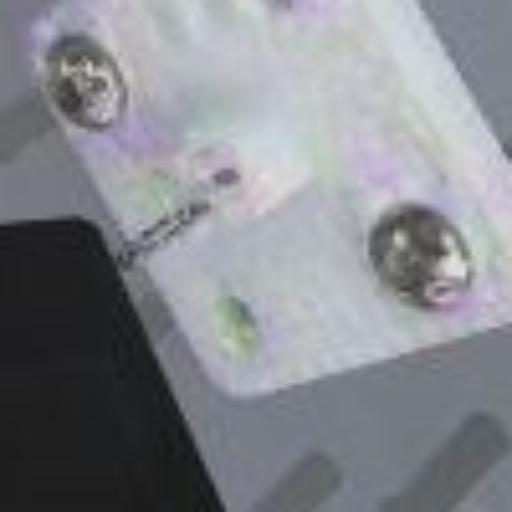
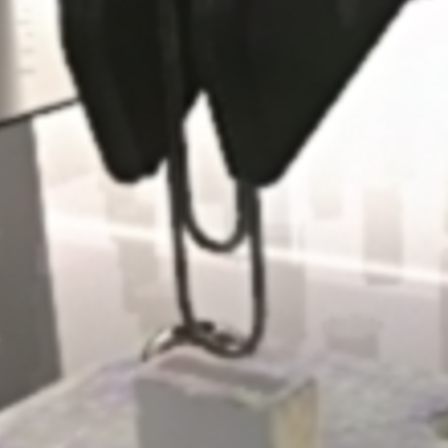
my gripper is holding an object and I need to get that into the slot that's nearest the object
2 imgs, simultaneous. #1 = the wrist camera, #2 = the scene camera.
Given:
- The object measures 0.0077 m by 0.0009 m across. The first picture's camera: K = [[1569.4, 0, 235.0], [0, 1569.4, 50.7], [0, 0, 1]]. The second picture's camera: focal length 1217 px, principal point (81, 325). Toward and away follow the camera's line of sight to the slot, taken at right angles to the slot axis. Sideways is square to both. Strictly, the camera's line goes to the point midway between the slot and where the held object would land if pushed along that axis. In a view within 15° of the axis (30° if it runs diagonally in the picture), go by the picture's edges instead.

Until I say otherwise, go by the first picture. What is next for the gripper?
Twist the object 2.7° anticlockwise, as seen from its tail end. Shift the object 0.7 mm toward the top of the picture. Then guide it straight in.
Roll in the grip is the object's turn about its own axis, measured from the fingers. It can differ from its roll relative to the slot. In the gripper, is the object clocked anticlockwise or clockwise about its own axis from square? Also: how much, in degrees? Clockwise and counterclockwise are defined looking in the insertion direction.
Clockwise, 16.6°
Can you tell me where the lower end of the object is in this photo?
(199, 206)
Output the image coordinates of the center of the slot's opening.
(202, 194)
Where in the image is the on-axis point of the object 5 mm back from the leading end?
(160, 234)
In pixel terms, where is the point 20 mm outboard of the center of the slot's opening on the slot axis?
(28, 316)
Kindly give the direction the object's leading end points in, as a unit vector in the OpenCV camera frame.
[0.61, -0.37, 0.70]
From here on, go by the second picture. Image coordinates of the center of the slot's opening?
(220, 374)
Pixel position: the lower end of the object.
(224, 358)
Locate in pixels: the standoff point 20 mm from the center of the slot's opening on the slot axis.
(200, 89)
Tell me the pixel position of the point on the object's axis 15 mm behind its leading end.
(208, 149)
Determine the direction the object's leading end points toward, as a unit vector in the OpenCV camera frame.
[0.11, 0.93, 0.35]
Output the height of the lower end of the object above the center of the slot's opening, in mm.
0.9 mm
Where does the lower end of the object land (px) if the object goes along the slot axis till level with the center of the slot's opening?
(225, 370)
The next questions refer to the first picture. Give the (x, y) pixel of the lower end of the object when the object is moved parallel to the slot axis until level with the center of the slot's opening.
(206, 201)
